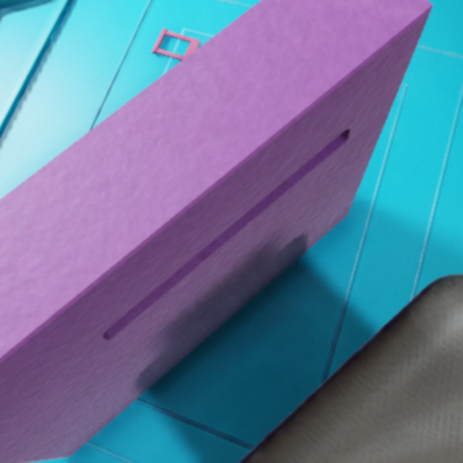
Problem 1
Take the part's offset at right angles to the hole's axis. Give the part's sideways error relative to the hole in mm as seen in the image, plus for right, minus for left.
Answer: -5.4 mm
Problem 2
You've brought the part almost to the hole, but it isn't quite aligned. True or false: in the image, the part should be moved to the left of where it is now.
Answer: False
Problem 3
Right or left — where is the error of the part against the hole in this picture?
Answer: Left
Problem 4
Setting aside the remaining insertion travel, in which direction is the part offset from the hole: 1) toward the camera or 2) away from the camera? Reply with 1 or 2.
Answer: 1
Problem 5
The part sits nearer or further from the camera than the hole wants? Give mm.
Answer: Nearer, 6.0 mm.
